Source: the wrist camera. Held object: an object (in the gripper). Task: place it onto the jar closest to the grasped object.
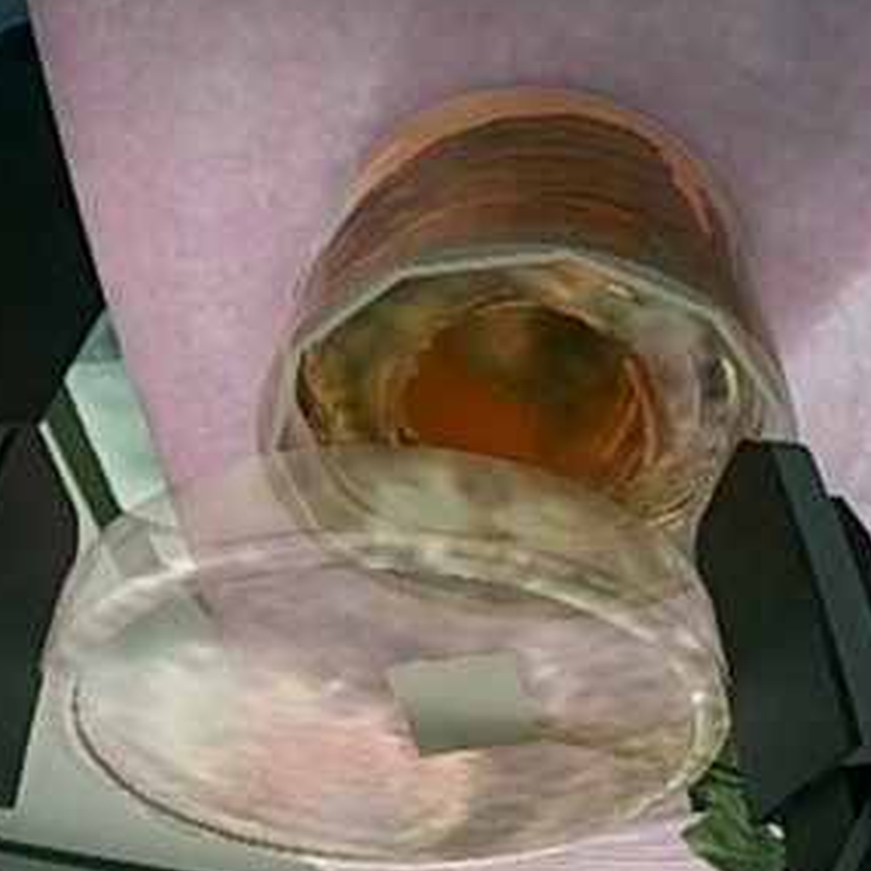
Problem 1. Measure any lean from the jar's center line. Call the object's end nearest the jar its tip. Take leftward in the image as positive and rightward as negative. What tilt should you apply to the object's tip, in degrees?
-6°
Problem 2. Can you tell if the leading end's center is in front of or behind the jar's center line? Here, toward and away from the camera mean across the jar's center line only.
Behind
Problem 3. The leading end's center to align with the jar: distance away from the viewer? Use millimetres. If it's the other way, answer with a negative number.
-4
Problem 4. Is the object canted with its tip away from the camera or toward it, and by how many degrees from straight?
Tip away from the camera, 4°
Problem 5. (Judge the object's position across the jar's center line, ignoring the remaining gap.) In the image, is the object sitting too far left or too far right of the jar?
Left
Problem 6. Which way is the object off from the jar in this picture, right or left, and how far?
Left, 17 mm
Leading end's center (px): (385, 691)
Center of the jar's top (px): (526, 470)
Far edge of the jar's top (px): (500, 608)
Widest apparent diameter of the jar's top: 512 px
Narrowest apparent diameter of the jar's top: 357 px
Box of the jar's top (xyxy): [272, 251, 782, 609]
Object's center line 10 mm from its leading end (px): (382, 758)
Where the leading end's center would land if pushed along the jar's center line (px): (416, 476)
